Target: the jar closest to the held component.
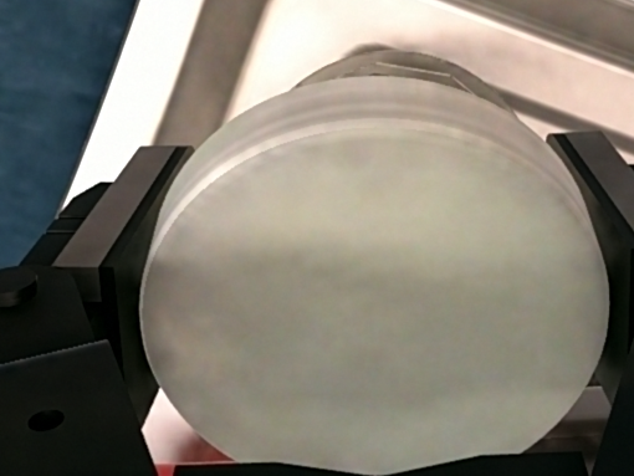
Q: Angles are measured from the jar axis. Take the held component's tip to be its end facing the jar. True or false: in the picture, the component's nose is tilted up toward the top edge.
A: True
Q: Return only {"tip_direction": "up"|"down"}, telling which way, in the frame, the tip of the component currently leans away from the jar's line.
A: {"tip_direction": "up"}
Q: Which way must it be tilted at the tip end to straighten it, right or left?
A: right
